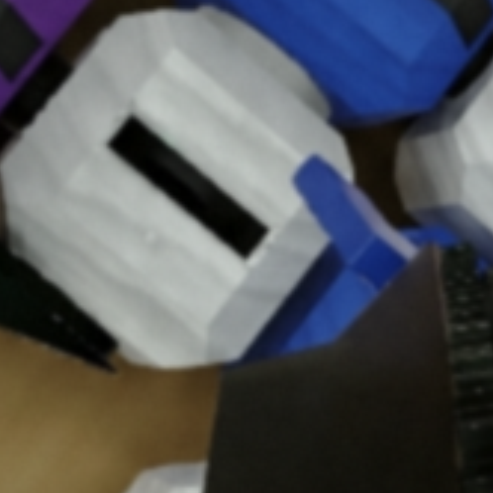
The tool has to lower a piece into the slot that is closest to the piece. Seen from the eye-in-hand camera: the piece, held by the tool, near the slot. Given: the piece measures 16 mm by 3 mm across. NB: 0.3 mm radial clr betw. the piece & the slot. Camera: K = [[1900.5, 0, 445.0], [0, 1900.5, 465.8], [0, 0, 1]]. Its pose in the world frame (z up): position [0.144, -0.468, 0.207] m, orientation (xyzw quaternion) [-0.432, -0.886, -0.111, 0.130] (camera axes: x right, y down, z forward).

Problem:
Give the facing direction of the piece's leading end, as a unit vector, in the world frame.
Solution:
[-0.29, -0.19, -0.94]
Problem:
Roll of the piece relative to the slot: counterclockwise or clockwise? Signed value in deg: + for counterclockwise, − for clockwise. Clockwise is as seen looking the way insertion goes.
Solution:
+2
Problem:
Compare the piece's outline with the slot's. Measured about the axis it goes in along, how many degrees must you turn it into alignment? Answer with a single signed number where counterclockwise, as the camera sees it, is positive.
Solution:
-2 degrees
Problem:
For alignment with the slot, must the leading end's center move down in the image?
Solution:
no
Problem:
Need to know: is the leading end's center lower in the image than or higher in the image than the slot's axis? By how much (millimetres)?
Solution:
3.8 mm lower
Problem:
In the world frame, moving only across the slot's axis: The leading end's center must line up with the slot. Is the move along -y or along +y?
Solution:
-y
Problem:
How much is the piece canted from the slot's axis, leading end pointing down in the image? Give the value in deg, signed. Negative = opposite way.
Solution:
-20
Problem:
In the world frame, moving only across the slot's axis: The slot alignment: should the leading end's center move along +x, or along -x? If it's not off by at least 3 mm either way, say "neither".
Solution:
neither
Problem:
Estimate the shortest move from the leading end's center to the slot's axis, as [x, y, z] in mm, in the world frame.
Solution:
[2.0, -8.6, 0.0]
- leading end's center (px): (367, 216)
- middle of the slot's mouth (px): (190, 187)
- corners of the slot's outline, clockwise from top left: (132, 112), (271, 229), (246, 261), (106, 145)
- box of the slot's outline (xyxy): [106, 112, 271, 261]
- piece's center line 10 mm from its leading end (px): (398, 258)
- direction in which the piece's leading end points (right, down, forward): [-0.27, -0.42, 0.86]
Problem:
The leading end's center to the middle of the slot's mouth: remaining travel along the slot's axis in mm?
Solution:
Hard to tell when looking along the axis: probably 17 to 36 mm. A side view would settle it.
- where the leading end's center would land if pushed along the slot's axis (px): (273, 229)
